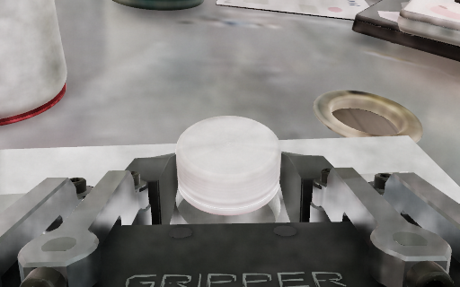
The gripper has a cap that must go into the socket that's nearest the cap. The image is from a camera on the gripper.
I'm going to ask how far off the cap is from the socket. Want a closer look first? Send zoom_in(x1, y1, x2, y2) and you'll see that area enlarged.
zoom_in(120, 100, 290, 270)
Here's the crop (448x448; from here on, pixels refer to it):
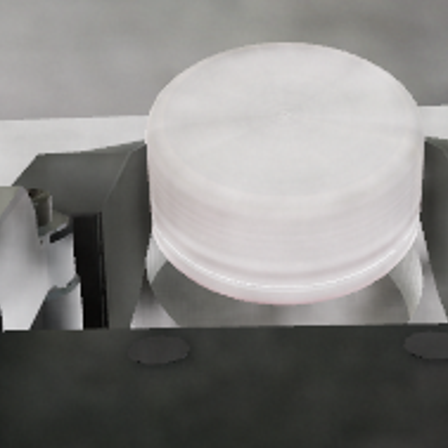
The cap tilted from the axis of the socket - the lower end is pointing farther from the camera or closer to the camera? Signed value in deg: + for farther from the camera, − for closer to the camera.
4.1
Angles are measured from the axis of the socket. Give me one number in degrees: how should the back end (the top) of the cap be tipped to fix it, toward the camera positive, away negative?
-4.1°
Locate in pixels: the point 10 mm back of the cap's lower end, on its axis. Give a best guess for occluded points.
(284, 158)
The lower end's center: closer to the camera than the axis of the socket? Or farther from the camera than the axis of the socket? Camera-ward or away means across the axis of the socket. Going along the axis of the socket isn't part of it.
farther
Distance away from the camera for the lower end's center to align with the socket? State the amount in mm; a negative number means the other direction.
-6
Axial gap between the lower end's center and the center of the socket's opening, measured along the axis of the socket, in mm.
6 mm
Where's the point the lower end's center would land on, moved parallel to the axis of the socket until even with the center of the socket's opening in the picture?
(281, 235)
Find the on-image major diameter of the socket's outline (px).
277
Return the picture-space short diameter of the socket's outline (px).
188
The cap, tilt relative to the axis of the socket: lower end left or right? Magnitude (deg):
5.0 deg right
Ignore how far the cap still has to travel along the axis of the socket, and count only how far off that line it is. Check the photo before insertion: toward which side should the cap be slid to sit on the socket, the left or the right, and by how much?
The right, 1 mm
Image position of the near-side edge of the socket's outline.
(272, 365)
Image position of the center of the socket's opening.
(285, 260)
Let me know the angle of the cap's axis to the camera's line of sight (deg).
46.6
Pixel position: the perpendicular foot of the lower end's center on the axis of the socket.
(289, 230)
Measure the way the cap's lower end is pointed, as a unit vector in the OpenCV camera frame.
[0.00, 0.78, 0.62]
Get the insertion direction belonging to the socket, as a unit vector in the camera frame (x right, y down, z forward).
[-0.10, 0.82, 0.57]
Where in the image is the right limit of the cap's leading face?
(419, 214)
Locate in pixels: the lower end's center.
(284, 205)
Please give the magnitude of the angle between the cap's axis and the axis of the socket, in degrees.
6.5
